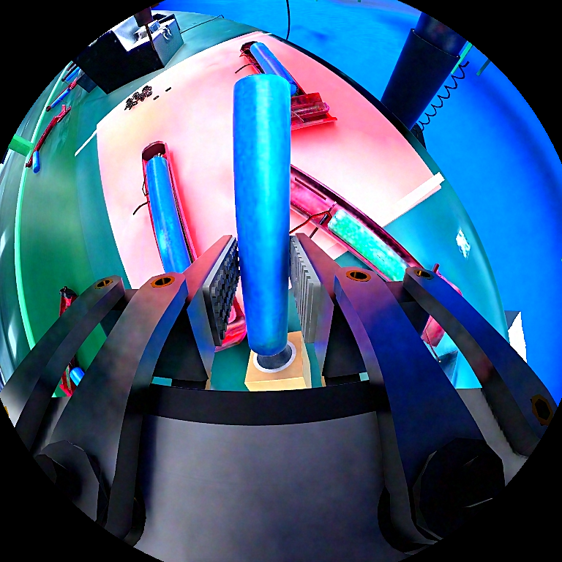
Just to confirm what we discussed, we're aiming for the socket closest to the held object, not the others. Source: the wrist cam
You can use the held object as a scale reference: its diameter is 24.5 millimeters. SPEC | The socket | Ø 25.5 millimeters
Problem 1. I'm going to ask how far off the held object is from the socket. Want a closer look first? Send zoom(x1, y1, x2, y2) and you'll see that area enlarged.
zoom(120, 260, 330, 470)
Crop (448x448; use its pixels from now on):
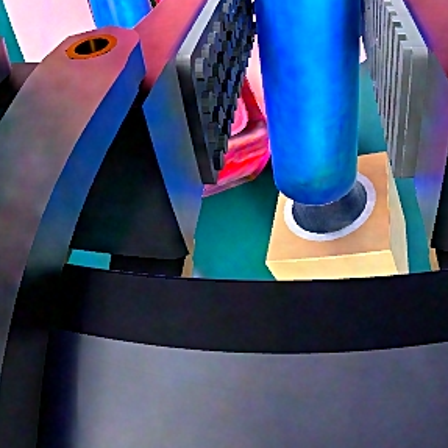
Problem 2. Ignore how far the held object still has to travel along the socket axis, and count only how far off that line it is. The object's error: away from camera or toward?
Toward the camera.
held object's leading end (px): [315, 178]
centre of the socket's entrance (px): [328, 202]
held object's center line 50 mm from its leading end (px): [308, 28]
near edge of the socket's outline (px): [340, 230]
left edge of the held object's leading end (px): [276, 187]
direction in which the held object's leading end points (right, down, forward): [0.00, 0.88, 0.48]
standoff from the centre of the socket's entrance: 15.8 mm
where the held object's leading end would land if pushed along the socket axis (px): [329, 211]
